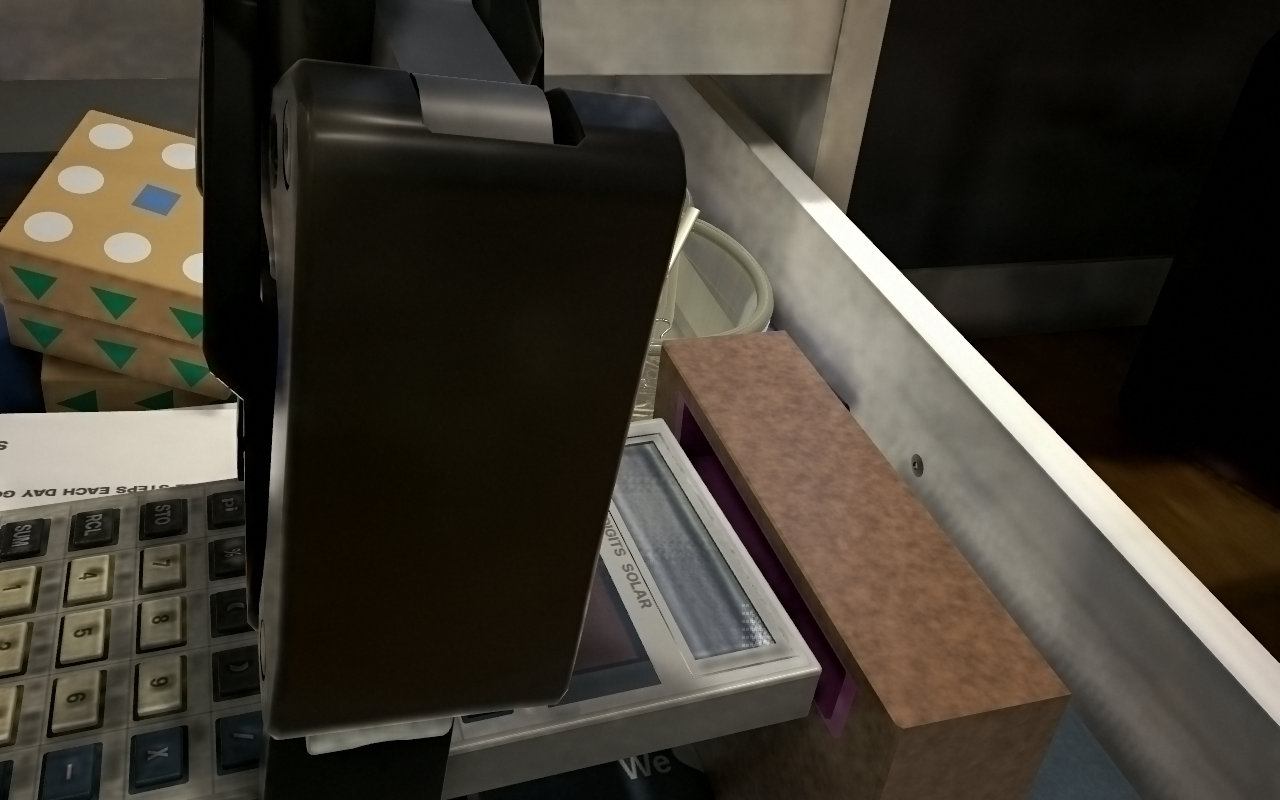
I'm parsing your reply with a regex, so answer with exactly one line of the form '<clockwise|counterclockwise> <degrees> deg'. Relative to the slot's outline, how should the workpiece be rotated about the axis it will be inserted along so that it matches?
clockwise 3 deg
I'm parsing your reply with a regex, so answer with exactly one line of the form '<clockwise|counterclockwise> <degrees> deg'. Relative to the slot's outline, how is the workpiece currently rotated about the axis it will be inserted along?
counterclockwise 3 deg
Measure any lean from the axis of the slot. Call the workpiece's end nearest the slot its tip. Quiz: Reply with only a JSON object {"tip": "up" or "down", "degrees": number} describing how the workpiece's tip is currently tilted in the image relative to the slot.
{"tip": "up", "degrees": 2}
